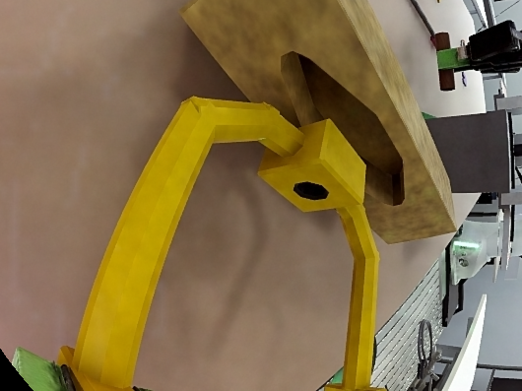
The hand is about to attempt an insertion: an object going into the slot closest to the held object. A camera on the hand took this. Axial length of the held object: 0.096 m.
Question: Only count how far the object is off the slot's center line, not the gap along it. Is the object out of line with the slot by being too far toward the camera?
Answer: Yes
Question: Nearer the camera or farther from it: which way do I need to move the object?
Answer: Farther from it.
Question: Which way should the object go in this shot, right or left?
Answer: It should go right.
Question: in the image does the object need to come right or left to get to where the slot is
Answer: right
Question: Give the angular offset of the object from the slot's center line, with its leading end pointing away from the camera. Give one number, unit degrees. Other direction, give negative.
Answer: -2
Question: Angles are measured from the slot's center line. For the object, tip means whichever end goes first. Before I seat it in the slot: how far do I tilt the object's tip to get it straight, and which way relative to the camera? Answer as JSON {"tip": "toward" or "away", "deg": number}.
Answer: {"tip": "away", "deg": 2}
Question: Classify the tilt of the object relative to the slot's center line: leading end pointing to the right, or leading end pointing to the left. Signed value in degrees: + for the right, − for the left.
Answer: 1
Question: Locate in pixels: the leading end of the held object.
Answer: (318, 150)
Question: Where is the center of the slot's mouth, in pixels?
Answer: (355, 149)
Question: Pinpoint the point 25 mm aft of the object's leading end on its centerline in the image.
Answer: (305, 217)
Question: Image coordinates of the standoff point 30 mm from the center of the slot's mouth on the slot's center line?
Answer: (350, 228)
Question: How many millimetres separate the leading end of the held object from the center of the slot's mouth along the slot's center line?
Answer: 3.3 mm
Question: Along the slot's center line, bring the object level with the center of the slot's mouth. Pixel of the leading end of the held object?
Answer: (320, 143)
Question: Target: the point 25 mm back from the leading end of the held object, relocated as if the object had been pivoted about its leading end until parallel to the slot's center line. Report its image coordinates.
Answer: (307, 216)
